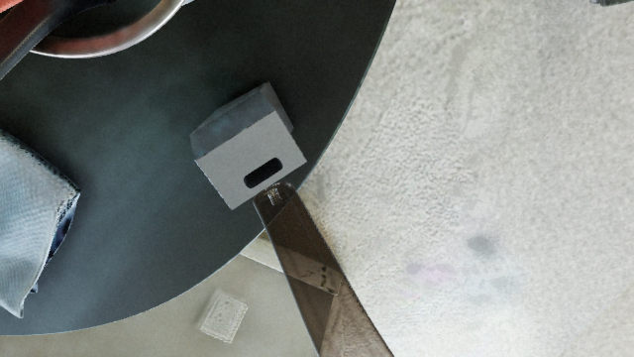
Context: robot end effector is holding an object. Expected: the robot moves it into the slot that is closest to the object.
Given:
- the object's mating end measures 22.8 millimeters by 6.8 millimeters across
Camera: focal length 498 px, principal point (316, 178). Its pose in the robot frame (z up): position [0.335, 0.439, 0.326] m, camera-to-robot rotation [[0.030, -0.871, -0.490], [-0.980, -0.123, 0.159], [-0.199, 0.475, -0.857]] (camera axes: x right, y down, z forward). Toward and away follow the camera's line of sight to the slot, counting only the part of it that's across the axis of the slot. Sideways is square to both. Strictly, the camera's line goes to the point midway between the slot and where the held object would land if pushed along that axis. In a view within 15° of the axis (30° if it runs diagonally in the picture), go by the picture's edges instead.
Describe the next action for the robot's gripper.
Swing the object's tail end 5° further from the camera, pivoting on its leading end. Twist it 7° anticlockwise, as seen from its tail end. Shift the object 0.9 mm to the right and 2.4 mm further from the camera. Then slide it straight in.

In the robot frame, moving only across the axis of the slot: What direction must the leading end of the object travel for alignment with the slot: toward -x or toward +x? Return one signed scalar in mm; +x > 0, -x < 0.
-1.8

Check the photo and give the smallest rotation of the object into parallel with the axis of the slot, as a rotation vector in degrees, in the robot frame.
[2, -4, -2]

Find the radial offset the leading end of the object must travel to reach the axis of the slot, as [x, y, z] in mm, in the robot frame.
[-1.8, -1.6, -0.6]
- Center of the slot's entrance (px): (263, 173)
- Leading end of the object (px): (270, 190)
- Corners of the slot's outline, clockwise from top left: (241, 178), (277, 155), (284, 167), (249, 190)
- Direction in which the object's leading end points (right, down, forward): [-0.25, -0.28, 0.93]
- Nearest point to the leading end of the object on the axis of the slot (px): (274, 193)
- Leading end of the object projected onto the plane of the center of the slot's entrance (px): (260, 170)
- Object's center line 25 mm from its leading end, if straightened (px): (281, 209)
